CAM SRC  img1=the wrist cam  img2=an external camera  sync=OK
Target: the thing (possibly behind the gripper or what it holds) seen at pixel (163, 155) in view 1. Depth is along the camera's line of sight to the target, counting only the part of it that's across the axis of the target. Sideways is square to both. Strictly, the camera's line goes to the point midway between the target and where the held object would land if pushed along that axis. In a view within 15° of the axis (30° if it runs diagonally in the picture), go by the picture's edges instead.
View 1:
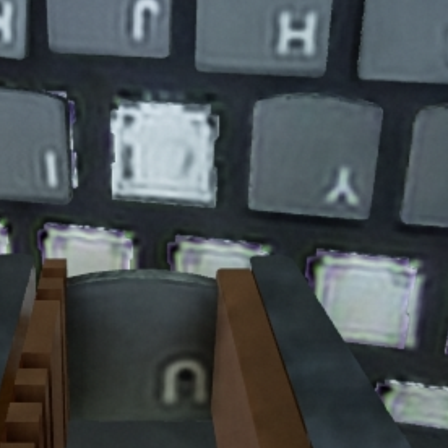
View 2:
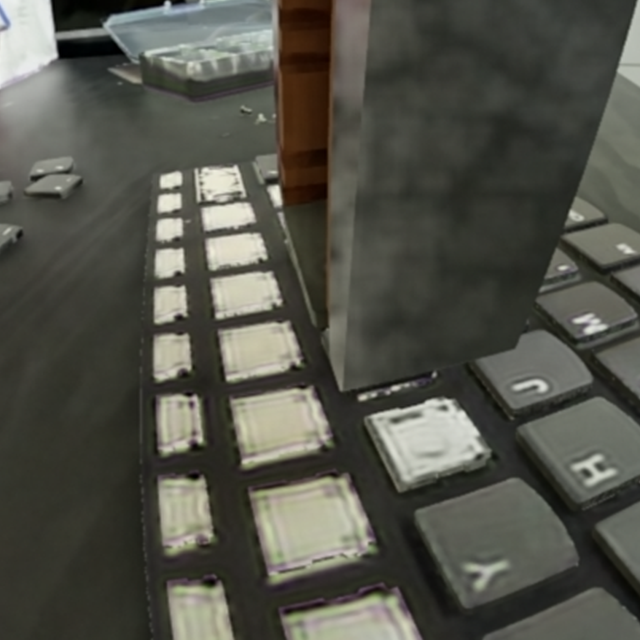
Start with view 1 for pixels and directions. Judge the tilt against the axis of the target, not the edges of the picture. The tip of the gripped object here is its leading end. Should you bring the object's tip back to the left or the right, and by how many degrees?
The right, 13°
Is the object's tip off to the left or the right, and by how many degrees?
The left, 13°
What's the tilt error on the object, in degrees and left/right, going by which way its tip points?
13° left
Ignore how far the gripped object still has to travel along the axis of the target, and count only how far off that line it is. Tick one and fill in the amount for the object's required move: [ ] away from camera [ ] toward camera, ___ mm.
Toward camera, 4.5 mm
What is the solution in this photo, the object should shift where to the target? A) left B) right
A
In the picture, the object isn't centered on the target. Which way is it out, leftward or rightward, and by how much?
Rightward, 8.2 mm
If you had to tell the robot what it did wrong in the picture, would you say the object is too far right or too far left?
I'd say it's too far right.
